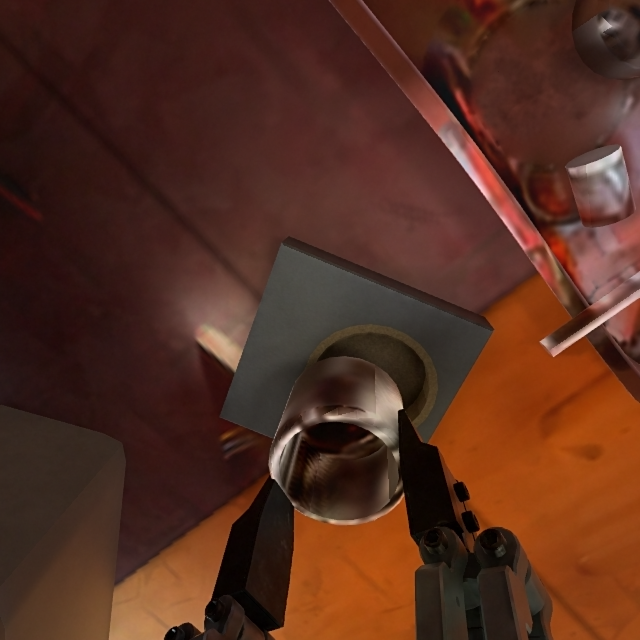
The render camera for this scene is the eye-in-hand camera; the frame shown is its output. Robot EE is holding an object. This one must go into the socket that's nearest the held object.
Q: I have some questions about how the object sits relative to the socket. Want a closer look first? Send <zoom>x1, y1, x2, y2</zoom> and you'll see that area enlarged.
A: <zoom>190, 240, 470, 520</zoom>
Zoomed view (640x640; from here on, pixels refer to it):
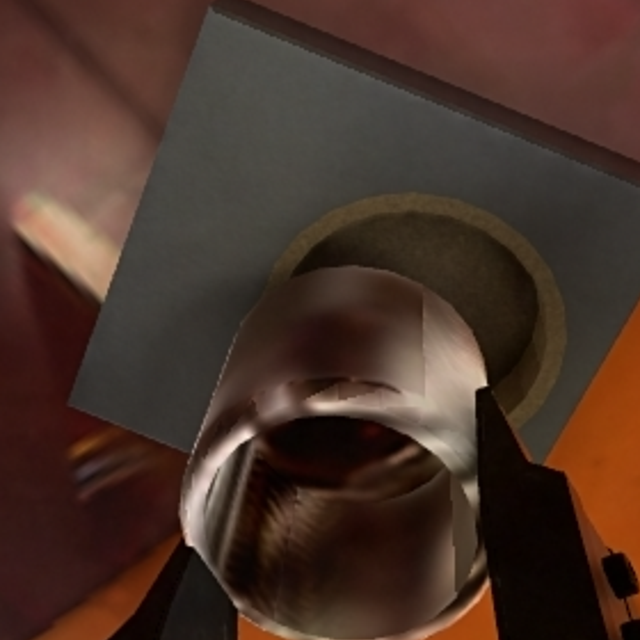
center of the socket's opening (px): [409, 335]
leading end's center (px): [355, 383]
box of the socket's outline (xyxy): [276, 210, 547, 450]
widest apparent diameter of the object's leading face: 260 px
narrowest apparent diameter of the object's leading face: 224 px
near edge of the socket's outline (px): [418, 209]
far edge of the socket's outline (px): [402, 450]
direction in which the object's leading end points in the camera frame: [0.12, -0.33, 0.93]
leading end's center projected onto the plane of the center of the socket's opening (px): [355, 376]

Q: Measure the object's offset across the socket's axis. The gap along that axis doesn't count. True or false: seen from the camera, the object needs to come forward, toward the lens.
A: True

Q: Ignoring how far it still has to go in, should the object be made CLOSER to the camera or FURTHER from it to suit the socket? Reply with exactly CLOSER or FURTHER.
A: CLOSER

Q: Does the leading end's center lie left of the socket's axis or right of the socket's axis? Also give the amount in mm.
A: 10.5 mm left
